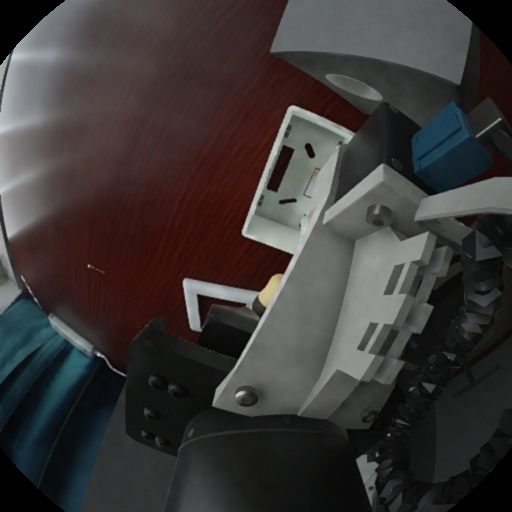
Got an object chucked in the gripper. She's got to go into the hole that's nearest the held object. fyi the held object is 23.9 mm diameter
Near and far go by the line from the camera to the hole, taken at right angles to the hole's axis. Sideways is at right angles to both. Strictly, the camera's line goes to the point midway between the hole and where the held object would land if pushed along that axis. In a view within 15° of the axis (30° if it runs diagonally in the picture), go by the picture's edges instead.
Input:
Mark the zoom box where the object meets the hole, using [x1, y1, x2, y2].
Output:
[190, 70, 480, 360]
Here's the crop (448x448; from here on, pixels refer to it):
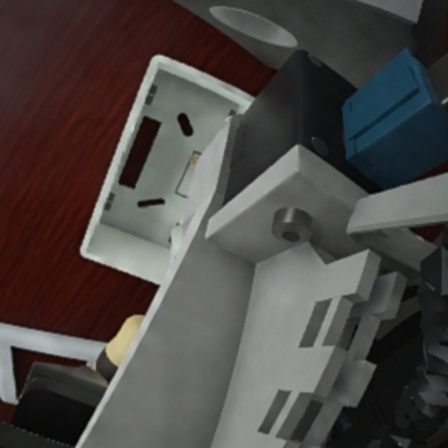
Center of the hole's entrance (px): (253, 27)
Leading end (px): (149, 321)
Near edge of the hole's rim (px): (256, 15)
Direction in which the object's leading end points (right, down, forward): [0.38, -0.84, -0.39]
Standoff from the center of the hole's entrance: 111 mm
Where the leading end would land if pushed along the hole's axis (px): (271, 34)
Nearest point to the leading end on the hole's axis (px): (136, 314)

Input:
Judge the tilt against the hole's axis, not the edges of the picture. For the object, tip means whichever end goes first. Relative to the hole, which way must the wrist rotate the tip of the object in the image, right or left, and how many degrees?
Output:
Left, 2 degrees

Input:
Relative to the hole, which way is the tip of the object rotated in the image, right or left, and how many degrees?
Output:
Right, 2 degrees

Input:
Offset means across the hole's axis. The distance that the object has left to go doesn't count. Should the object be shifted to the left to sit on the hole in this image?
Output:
Yes

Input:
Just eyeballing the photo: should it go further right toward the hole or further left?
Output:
It should go further left.

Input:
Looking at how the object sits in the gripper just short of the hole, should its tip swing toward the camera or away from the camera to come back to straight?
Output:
Its tip should swing 13° toward the camera.

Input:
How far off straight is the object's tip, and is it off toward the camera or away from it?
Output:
13°, away from the camera
